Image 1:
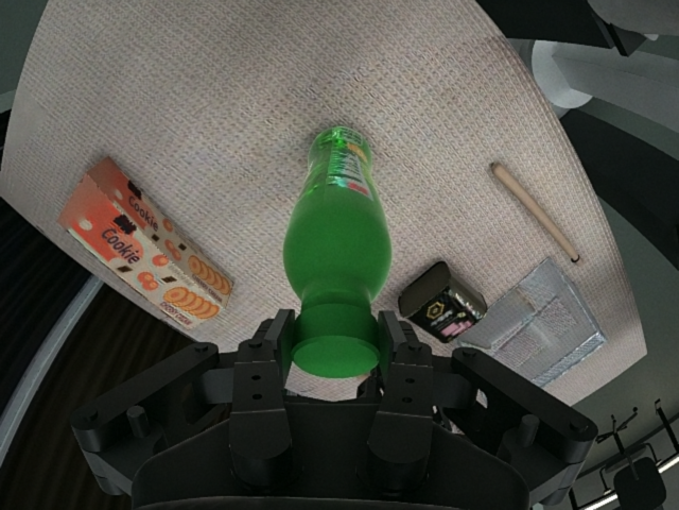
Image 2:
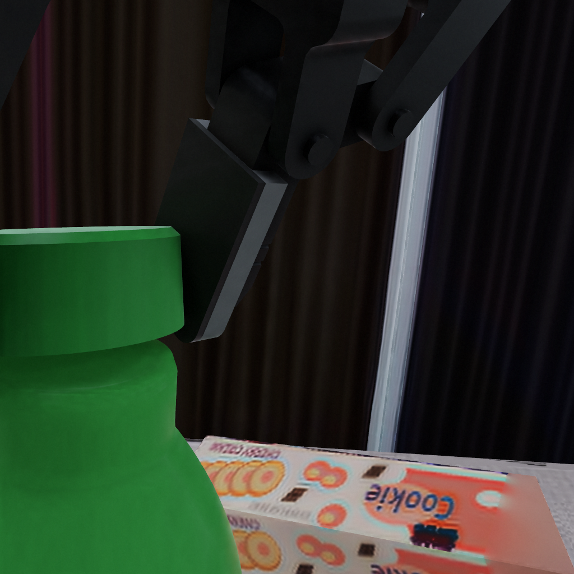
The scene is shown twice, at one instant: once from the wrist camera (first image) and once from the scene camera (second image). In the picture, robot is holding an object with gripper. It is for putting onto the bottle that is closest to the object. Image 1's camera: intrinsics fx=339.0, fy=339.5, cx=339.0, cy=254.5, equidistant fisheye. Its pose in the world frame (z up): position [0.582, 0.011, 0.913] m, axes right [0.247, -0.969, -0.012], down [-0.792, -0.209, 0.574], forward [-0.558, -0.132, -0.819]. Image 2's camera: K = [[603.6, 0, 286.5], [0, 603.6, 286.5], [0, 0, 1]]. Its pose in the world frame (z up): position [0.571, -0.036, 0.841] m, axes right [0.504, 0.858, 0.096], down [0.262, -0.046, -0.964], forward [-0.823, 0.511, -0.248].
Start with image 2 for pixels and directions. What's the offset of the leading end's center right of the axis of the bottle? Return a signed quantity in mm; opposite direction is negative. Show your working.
Leading end at [69, 329], bottle at [79, 356]
Gap along the axis ≈ 4.0 mm
Pushed straight on, it lands at [69, 350]
Its miss has a component of 10.1 px left
Scale that way ≈ 6.02 px/mm
Offset = 10.1 / 6.02 = 1.7 mm
Answer: -1.7
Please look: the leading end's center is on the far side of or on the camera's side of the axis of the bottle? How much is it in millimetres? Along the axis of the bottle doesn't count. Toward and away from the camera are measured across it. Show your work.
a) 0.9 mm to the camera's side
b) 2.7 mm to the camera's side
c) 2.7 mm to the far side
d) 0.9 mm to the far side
Image 2: leading end at [69, 329], bottle at [79, 356]
Image 1: leading end at [336, 328], bottle at [335, 317]
Let g be the gap along the axis, d the offset away from image 2's camera, and s the offset to the right in image 2
s ≈ -1.7 mm
In image 2 it looks 4.7 mm out along the axis: 0.93 g + 0.37 d = 4.7
In image 1 it looks 0.4 mm across the axis (right is positive): -0.42 d - 0.91 s = 0.4
Solving: g = 4.0 mm, d = 2.7 mm
Answer: c
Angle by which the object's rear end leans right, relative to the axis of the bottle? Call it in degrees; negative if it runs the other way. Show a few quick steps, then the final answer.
Leading end at [69, 329]
10 mm back along its center line: [65, 272]
If it were straight, that would be at [69, 274]
The difference has a component of 4.4 px left
At about 6.15 px/mm, that's 4.4 / 6.15 = 0.7 mm
Its rear end leans asin(0.7 / 10) = 4° that way, so its leading end points right
Answer: -4
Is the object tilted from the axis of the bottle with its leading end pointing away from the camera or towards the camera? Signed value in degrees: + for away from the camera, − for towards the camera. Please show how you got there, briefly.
Leading end at [69, 329]
10 mm back along its center line: [65, 272]
If it were straight, that would be at [69, 274]
The difference has a component of 2.2 px away from the camera
At about 1.42 px/mm, that's 2.2 / 1.42 = 1.5 mm
Its rear end leans asin(1.5 / 10) = 9° that way, so its leading end points towards the camera
Answer: -9
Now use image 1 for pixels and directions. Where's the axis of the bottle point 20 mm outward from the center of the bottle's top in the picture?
[334, 350]
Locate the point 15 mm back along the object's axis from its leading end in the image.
[335, 356]
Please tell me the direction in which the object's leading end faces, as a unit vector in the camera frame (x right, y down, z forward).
[0.02, -0.71, 0.71]
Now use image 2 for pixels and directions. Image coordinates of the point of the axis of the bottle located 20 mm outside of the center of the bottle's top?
[80, 243]
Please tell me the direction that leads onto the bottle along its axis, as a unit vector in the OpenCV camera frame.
[-0.10, 0.96, 0.25]
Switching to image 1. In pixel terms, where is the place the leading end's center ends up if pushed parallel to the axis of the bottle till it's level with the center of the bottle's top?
[336, 322]
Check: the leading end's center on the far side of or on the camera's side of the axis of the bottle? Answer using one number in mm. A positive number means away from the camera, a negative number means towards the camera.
3.2
